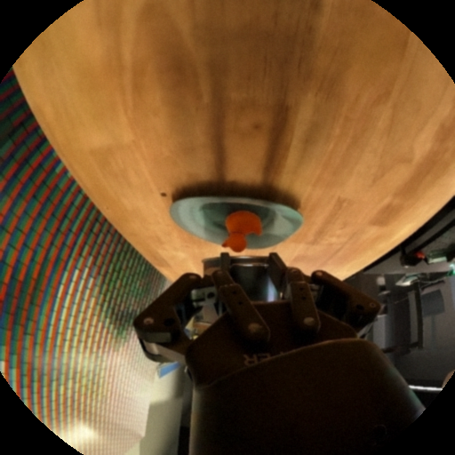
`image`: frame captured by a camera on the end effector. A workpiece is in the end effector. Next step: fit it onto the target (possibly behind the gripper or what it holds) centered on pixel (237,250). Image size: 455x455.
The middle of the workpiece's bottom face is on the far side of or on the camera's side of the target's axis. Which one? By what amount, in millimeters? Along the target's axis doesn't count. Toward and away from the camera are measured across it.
Hard to tell from this view: probably between 8 mm to the camera's side and 5 mm to the far side. I'd look again from closer, or from another side.
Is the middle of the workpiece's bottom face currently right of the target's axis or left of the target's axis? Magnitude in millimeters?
Right, 7 mm
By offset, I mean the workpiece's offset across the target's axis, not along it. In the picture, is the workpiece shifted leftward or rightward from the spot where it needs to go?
It's shifted rightward.
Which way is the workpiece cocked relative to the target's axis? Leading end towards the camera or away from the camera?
Towards
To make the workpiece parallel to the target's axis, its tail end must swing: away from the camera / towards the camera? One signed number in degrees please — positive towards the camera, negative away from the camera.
14
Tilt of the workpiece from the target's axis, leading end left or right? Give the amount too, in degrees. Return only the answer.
Left, 6 degrees
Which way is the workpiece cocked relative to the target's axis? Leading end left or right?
Left
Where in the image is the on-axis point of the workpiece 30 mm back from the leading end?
(241, 285)
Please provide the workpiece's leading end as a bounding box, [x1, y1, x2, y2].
[201, 255, 281, 264]
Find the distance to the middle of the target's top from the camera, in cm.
23.0 cm
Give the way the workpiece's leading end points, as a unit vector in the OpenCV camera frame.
[0.00, -0.96, 0.29]
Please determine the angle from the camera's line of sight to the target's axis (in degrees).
66 degrees
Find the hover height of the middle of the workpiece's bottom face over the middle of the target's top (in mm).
13 mm
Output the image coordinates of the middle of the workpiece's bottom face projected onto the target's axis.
(236, 260)
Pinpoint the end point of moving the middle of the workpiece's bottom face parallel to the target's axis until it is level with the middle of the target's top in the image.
(242, 250)
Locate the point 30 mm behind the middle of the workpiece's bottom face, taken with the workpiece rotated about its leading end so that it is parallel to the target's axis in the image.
(239, 285)
